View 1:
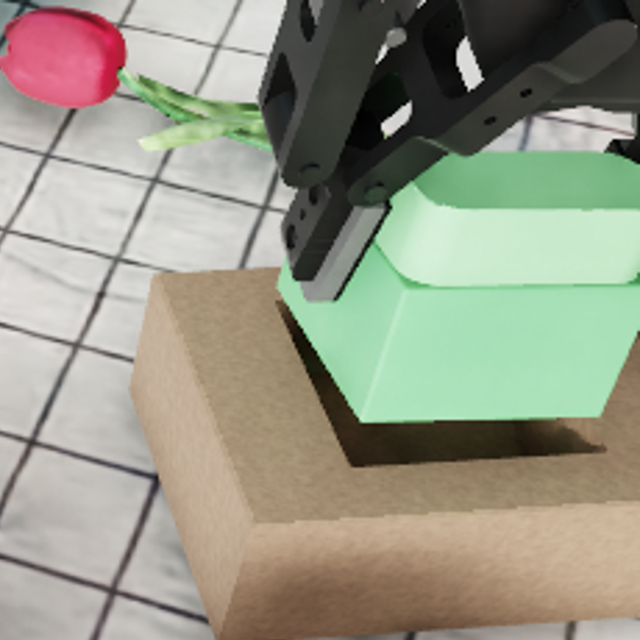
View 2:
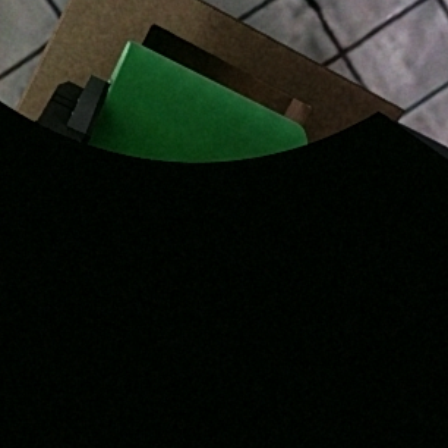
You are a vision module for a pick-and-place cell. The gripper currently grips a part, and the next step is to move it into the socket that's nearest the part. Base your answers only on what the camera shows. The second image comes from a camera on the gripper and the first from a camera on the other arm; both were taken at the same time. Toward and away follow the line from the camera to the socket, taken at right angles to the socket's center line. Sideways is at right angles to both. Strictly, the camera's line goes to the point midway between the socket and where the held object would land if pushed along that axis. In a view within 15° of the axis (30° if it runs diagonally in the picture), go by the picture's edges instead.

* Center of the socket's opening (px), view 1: [433, 372]
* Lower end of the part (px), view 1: [430, 349]
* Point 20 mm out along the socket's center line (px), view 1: [456, 313]
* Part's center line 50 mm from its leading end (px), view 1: [493, 174]
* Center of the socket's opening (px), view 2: [190, 144]
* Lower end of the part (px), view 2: [169, 158]
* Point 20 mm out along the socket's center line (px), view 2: [192, 160]
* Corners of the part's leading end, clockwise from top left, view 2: [129, 39], [285, 117], [207, 270], [49, 200]
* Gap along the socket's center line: 12.8 mm
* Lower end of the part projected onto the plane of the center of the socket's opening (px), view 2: [169, 148]
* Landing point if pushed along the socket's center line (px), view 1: [417, 386]

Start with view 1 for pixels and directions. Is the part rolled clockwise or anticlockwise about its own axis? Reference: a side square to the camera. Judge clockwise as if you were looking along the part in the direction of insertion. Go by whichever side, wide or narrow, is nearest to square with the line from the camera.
Anticlockwise

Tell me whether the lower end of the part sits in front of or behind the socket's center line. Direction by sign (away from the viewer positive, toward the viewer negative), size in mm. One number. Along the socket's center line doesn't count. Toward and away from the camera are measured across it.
-7.5

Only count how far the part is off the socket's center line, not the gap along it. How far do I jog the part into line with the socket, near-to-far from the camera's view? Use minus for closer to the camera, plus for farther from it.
+7.5 mm

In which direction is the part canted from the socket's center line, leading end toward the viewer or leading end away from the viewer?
Toward

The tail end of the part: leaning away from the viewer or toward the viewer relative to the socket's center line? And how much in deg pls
Away, 7°

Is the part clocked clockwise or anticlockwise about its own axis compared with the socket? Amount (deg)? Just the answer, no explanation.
Anticlockwise, 1°
